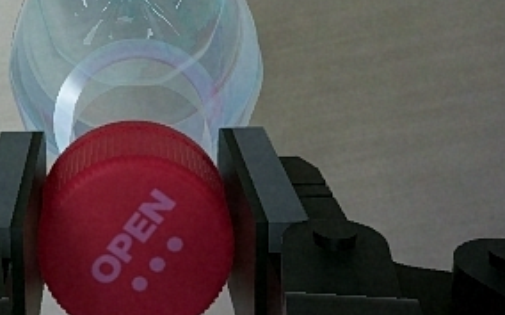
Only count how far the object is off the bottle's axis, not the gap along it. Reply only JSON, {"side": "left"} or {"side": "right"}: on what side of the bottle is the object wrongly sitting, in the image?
{"side": "left"}
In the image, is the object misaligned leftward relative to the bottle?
Yes
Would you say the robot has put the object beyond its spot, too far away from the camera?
Yes
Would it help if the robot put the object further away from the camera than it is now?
No
